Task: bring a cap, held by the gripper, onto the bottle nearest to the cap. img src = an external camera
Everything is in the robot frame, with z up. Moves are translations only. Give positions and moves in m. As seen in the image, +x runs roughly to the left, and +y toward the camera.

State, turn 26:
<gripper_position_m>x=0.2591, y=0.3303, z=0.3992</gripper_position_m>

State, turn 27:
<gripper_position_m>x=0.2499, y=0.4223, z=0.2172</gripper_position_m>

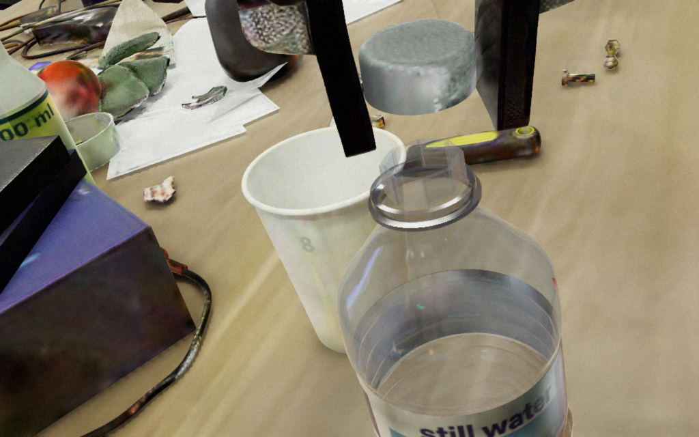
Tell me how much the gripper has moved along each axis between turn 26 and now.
x=-0.0092, y=0.0920, z=-0.1820
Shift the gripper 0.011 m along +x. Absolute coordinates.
x=0.2609, y=0.4223, z=0.2172
